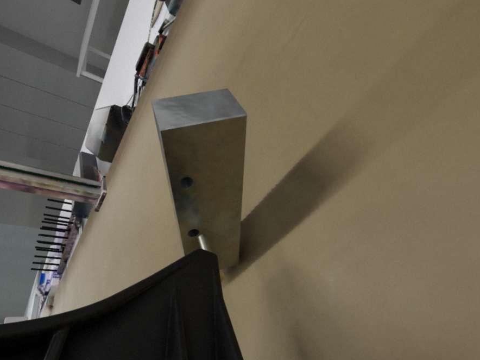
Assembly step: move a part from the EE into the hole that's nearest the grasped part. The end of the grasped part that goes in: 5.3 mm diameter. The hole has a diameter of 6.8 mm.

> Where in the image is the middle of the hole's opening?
(193, 233)
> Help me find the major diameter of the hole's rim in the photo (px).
12
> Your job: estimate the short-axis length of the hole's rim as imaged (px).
7
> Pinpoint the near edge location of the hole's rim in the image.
(192, 229)
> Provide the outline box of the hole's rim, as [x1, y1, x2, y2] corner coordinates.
[187, 229, 198, 236]
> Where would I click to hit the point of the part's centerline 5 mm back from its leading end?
(203, 243)
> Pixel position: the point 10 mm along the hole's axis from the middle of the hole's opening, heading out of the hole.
(197, 246)
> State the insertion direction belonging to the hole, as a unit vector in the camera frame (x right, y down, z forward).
[-0.28, -0.69, 0.66]
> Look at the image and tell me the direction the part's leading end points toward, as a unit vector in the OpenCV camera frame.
[-0.32, -0.79, 0.52]
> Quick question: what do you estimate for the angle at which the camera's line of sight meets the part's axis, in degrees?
63
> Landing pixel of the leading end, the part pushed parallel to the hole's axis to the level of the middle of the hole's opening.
(199, 230)
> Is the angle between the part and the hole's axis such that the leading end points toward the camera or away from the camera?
toward
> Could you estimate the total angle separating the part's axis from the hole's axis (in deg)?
10
